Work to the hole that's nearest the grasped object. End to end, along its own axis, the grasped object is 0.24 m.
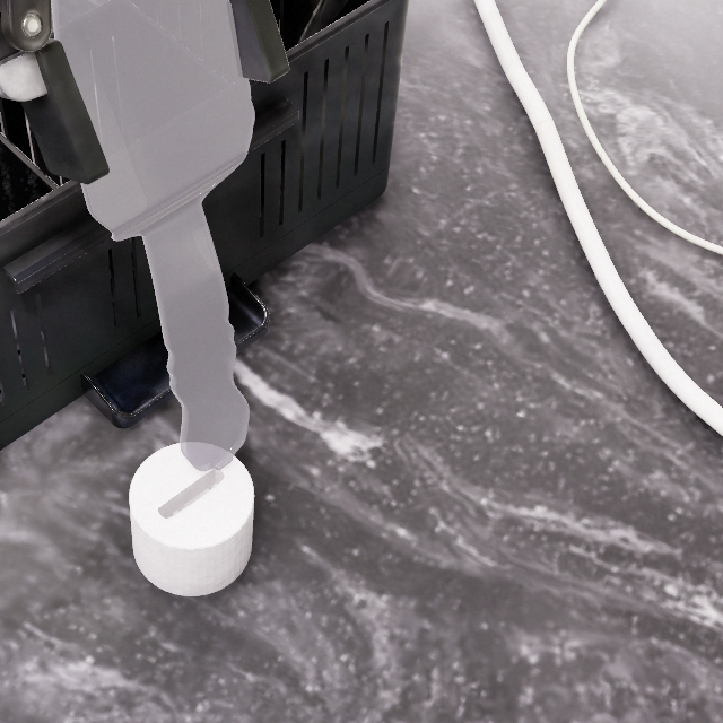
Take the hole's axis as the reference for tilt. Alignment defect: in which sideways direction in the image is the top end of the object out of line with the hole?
Left
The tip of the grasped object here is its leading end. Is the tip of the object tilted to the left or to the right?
The tip is tilted to the right.
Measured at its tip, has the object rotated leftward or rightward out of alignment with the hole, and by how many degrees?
Rightward, 7°
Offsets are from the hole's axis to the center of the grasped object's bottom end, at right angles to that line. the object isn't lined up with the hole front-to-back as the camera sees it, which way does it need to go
forward, toward the camera
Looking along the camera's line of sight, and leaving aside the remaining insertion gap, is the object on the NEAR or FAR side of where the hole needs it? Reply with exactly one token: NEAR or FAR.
FAR
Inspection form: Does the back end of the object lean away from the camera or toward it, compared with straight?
The back end leans 10° away from the camera.
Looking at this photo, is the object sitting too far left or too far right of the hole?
It's sitting too far right.
